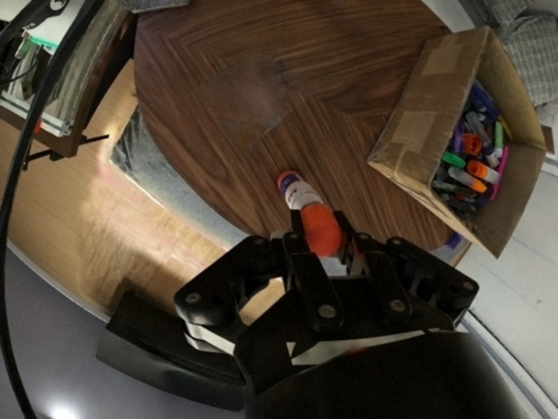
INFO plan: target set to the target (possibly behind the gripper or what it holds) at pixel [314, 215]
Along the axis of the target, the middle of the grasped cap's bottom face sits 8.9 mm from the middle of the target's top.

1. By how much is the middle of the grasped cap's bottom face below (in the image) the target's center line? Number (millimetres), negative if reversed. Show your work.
Leading end at (315, 221), target at (314, 215)
Gap along the axis ≈ 8.9 mm
Pushed straight on, it lands at (312, 216)
Its miss has a component of 0.7 px toward the bottom of the picture
Scale that way ≈ 1.25 px/mm
Offset = 0.7 / 1.25 = 0.6 mm
=> +0.6

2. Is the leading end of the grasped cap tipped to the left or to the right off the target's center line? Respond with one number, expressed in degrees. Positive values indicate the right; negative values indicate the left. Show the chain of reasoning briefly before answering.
Leading end at (315, 221)
20 mm back along its center line: (320, 236)
If it were straight, that would be at (324, 234)
The difference has a component of 3.3 px to the left
At about 1.49 px/mm, that's 3.3 / 1.49 = 2.2 mm
Its tail end leans asin(2.2 / 20) = 6° that way, so its leading end points to the right
=> +6
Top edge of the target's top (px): (315, 200)
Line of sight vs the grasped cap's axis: 30°
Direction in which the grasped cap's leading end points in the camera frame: [-0.04, -0.42, 0.91]
